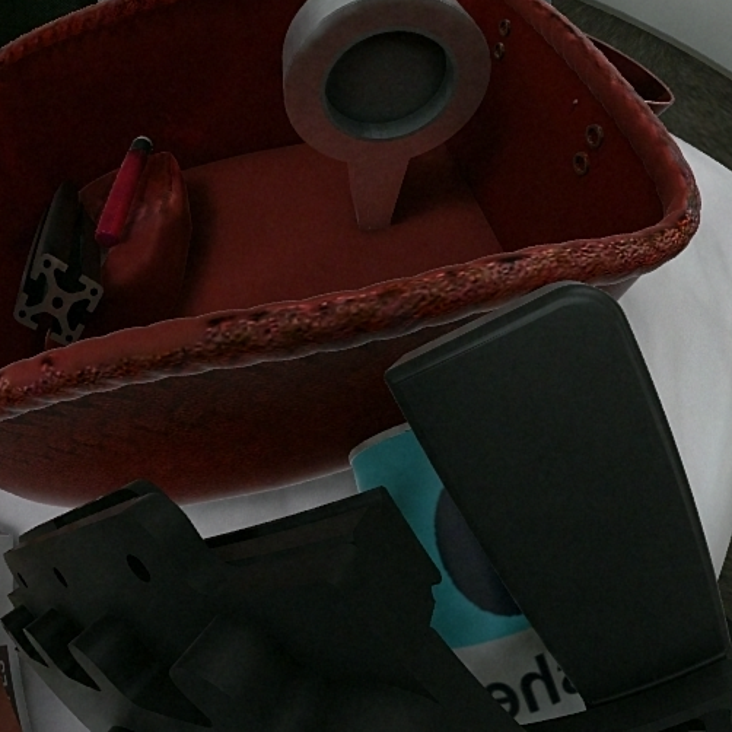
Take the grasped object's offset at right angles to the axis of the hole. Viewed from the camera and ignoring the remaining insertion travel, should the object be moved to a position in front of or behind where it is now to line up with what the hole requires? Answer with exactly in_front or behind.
in_front
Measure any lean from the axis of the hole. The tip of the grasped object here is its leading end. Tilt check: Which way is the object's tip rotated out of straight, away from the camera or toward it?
The tip is rotated 3° away from the camera.
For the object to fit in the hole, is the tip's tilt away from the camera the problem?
Yes
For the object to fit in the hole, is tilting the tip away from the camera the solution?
No
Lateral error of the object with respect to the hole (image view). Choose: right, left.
Left
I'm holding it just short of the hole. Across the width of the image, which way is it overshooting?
To the left.
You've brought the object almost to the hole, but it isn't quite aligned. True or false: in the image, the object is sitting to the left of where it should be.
True
